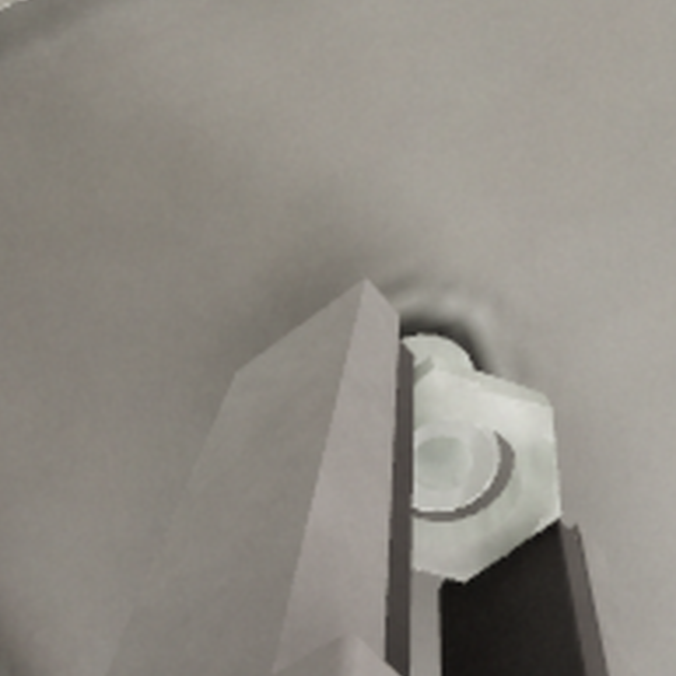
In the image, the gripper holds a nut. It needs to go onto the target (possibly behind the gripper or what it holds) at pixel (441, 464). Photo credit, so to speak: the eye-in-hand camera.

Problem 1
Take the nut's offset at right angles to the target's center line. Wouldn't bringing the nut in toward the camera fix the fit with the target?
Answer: No
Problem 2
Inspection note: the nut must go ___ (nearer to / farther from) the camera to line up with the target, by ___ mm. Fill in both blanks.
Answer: Farther from, 5.5 mm
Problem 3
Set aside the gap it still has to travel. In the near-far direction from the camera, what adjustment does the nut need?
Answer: Move it farther from the camera.
